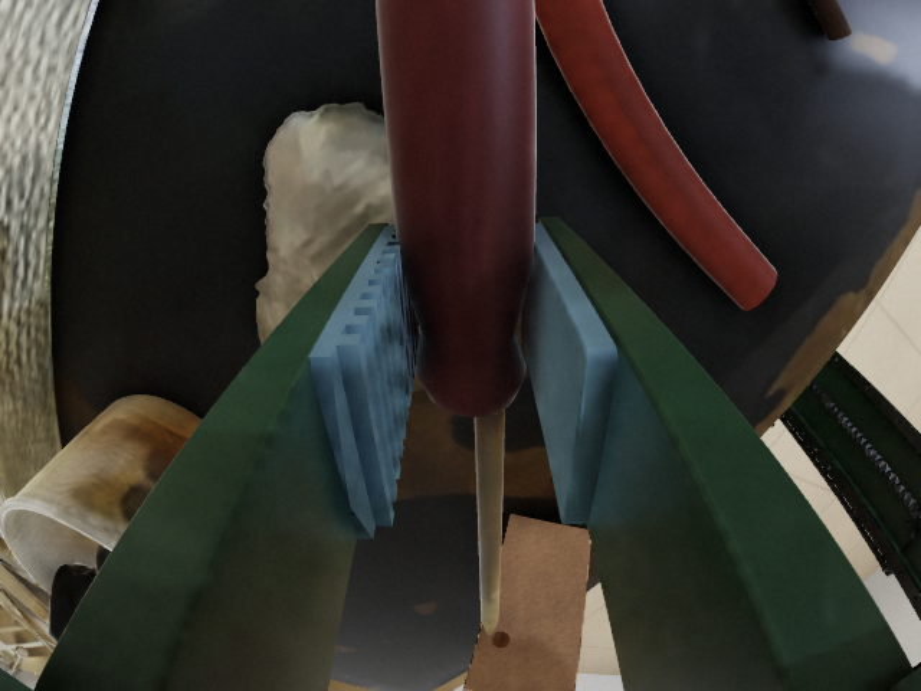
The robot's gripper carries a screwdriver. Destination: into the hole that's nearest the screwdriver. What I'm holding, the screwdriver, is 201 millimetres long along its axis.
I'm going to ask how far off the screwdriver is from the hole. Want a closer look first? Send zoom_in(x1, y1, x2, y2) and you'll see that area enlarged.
zoom_in(420, 541, 570, 691)
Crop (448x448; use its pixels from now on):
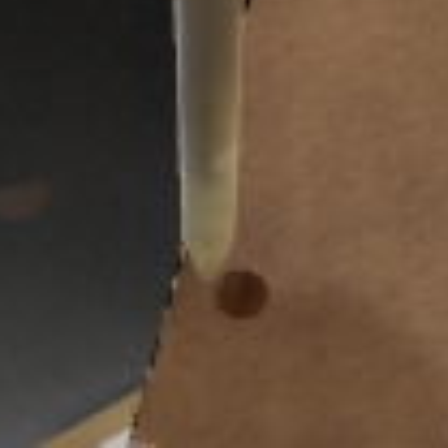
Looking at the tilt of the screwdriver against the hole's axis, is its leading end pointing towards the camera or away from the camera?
Away
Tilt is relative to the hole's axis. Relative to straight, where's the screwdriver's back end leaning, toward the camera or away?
It's leaning toward the camera.
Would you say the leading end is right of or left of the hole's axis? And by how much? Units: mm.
Left, 4.7 mm
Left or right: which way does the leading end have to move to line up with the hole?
Right
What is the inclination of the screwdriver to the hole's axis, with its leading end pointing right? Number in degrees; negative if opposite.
7
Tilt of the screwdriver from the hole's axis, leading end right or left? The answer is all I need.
Right
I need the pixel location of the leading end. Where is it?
(207, 273)
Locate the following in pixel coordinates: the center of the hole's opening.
(240, 293)
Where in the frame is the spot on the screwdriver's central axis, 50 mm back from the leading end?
(204, 78)
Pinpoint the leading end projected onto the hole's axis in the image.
(247, 276)
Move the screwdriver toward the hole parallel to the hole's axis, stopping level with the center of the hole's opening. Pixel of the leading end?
(202, 291)
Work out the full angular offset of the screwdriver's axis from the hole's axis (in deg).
9°
